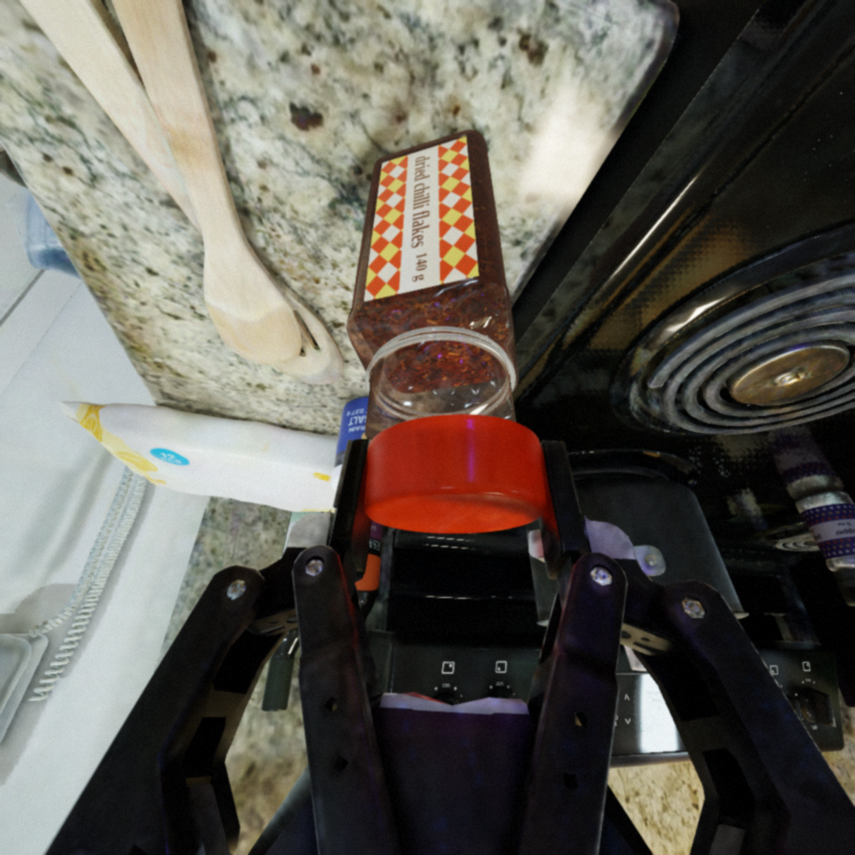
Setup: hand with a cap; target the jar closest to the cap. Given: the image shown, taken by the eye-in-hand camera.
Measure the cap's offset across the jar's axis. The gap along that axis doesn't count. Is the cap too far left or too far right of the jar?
right

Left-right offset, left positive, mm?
-4.0 mm

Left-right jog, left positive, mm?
4.0 mm

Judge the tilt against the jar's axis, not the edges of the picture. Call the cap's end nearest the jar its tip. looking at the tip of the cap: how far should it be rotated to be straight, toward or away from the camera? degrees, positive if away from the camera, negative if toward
+4°

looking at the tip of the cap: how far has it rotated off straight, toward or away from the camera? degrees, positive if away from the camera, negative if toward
-4°

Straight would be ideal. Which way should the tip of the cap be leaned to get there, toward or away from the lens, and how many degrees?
Away from the lens, 4°

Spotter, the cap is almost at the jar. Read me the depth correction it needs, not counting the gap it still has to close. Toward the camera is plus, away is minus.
+2.4 mm

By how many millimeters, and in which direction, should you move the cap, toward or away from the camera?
2.4 mm toward the camera

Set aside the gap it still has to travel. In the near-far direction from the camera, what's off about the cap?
It's too far from the camera.
